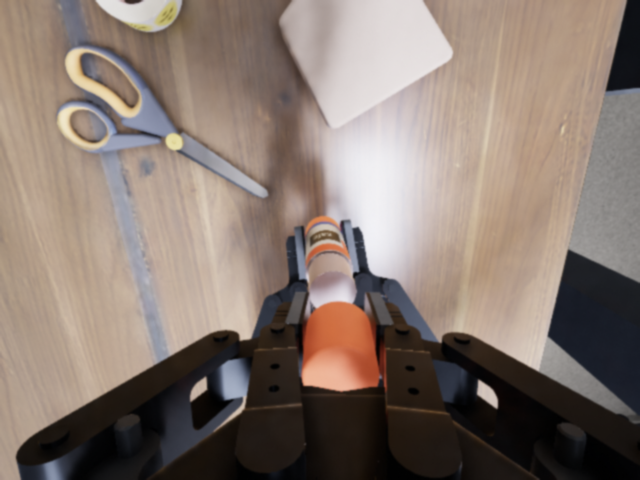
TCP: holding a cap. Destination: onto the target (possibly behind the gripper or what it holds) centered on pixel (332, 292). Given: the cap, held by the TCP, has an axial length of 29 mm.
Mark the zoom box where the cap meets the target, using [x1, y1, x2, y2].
[290, 230, 450, 390]
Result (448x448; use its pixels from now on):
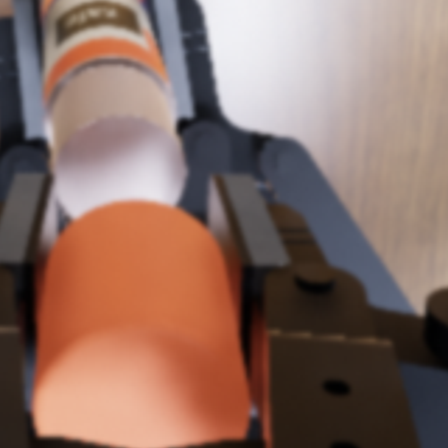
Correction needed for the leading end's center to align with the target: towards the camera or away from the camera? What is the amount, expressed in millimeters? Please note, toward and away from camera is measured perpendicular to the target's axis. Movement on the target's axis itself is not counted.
Towards, 2.2 mm
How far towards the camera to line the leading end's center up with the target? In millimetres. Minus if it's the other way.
2.2
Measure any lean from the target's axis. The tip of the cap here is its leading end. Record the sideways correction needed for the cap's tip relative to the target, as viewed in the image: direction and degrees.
Left, 3.8°
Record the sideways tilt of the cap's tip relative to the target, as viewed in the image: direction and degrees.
Right, 3.8°
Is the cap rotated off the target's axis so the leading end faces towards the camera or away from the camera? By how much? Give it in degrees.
Away, 1.2°
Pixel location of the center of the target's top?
[119, 176]
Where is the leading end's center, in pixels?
[135, 278]
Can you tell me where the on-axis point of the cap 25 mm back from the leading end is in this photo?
[140, 395]
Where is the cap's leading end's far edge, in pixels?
[147, 352]
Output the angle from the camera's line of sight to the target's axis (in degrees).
28.8°
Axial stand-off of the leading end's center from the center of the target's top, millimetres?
27.8 mm
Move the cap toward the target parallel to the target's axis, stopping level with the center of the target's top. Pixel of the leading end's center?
[120, 187]
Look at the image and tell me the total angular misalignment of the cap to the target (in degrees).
4.0°
